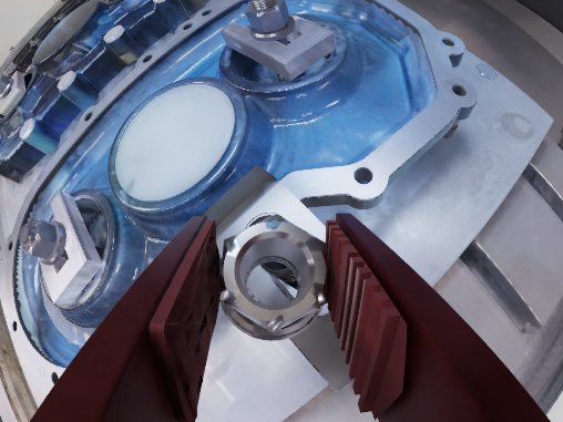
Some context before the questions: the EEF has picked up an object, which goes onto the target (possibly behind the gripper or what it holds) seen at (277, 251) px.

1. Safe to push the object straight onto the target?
Not yet. Swing the object's top 15 degrees left and 2 degrees down in the image, pivoting on its leading end. Move the object 1.20 cm up in the image. Then guide it straight on.
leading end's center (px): (272, 286)
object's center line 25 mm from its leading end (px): (274, 269)
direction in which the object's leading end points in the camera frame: [0.00, 0.23, 0.97]
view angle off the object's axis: 8 degrees
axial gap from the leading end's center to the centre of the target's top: 0.58 cm
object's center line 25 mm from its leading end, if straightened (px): (245, 274)
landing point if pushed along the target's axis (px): (276, 288)
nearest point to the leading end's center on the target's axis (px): (273, 247)
